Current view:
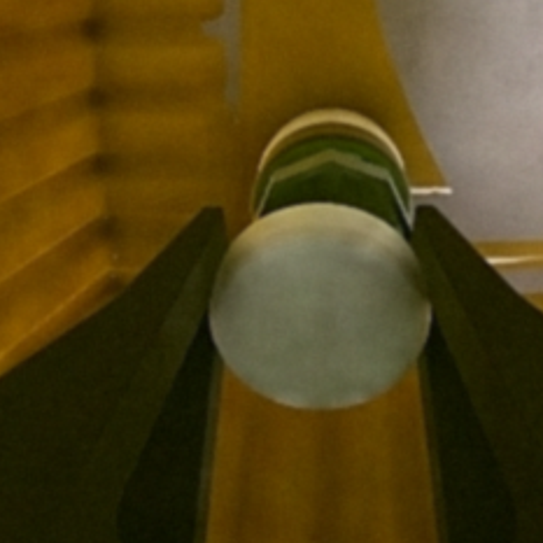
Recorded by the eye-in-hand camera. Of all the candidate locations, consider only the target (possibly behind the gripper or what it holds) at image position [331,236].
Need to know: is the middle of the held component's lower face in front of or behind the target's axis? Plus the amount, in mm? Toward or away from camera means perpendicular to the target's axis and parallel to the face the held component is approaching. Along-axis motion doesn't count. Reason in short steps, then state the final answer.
Leading end at (320, 297), target at (331, 236)
Gap along the axis ≈ 11.4 mm
Pushed straight on, it lands at (320, 264)
Its miss has a component of 28.0 px away from the viewer
Scale that way ≈ 5.18 px/mm
Offset = 28.0 / 5.18 = 5.4 mm
Final answer: 5.4 mm behind
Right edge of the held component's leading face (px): (425, 296)
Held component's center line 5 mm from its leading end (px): (319, 314)
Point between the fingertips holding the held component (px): (319, 234)
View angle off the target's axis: 25°
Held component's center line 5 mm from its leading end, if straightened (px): (319, 314)
